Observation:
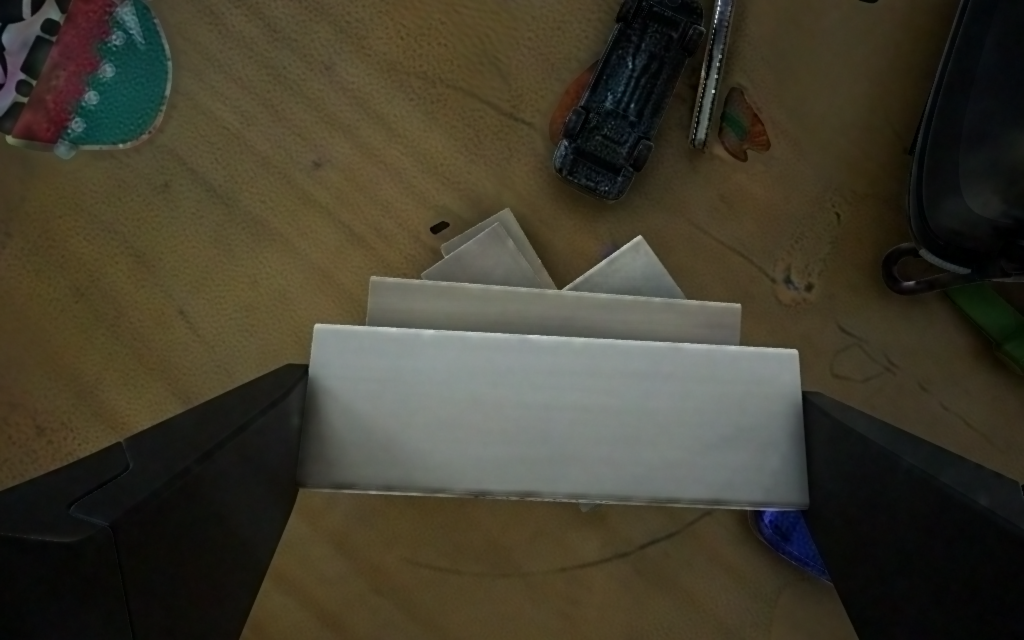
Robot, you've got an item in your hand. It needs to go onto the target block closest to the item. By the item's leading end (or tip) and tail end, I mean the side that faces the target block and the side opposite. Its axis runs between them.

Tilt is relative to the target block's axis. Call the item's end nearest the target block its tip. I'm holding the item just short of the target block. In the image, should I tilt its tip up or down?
Up

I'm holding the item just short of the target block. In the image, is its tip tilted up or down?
Down

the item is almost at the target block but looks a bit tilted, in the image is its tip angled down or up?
its tip is angled down.

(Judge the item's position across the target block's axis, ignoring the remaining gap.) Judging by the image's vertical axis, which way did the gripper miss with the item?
Down

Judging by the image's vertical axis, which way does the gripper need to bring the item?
Up

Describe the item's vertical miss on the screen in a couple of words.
Too far down

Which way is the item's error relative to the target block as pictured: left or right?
Left
